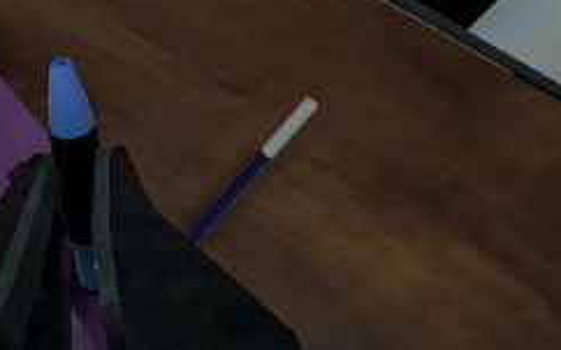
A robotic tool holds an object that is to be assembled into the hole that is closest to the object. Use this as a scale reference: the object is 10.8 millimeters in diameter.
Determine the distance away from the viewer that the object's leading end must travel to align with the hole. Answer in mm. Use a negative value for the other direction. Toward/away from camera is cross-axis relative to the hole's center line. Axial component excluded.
3

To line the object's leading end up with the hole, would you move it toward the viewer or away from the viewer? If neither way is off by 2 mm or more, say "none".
Away

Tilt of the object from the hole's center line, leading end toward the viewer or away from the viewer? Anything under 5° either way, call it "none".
Toward

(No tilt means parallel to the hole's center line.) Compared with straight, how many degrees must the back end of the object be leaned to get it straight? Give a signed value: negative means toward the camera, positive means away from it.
-9°
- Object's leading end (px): (99, 277)
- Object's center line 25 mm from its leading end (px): (82, 183)
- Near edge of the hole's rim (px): (106, 296)
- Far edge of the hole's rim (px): (97, 255)
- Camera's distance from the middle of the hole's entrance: 20.2 cm
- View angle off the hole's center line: 40°
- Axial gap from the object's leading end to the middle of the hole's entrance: 2 mm
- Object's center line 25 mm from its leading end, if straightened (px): (82, 196)
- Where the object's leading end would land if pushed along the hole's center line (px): (101, 284)
